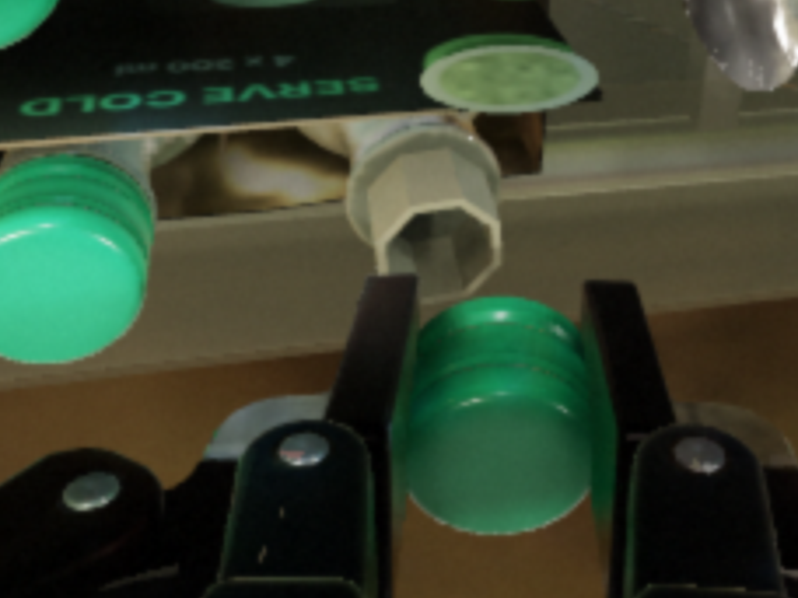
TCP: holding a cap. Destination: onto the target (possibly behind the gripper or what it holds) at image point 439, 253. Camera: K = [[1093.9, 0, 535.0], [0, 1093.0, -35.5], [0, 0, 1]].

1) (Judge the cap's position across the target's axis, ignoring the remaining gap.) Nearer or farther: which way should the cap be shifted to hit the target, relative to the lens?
Nearer
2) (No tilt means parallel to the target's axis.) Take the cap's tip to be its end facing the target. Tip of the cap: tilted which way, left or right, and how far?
12.0° to the right
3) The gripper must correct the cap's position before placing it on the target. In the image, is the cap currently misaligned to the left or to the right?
To the right
